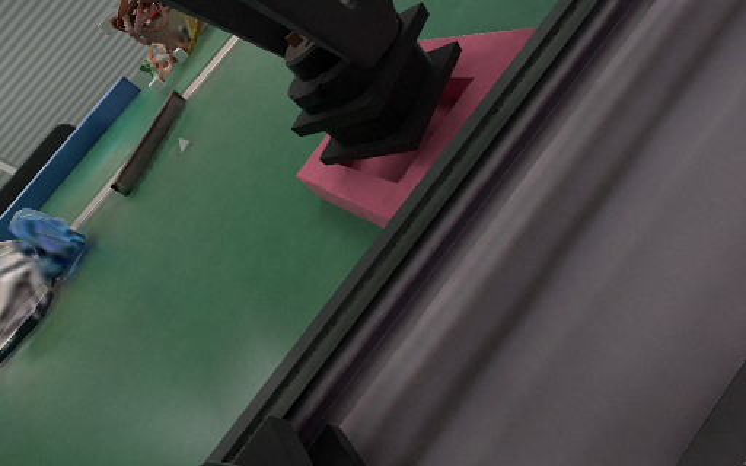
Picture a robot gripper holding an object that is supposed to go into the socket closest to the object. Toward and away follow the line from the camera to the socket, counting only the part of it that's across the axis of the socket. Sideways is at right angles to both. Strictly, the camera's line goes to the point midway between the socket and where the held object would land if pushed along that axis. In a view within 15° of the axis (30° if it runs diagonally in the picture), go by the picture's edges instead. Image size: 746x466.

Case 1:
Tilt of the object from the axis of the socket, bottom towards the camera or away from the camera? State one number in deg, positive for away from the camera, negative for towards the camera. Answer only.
-2
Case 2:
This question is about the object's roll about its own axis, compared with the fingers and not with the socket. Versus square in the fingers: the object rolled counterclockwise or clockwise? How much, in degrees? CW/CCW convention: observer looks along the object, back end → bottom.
18° counterclockwise
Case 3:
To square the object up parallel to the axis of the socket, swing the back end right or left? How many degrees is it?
1° right
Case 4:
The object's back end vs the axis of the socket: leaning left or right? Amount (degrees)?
1° left
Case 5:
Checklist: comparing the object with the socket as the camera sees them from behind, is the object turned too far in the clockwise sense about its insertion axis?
No
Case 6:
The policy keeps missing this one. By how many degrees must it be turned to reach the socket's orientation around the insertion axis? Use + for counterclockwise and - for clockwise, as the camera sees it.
-17°
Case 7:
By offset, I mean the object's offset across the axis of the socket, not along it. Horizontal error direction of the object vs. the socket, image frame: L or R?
R
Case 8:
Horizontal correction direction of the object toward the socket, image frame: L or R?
L
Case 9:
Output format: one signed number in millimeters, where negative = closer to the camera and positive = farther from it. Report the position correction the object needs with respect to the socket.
3.5
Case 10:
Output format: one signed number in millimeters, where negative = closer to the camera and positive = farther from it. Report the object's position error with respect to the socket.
-3.5
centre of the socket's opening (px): (393, 123)
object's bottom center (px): (389, 111)
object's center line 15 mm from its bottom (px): (361, 79)
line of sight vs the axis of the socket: 60°
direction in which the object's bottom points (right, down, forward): [0.62, 0.51, 0.59]
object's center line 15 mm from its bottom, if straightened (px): (363, 78)
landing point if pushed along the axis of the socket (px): (399, 124)
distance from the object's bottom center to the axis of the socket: 3.8 mm
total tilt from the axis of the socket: 2°
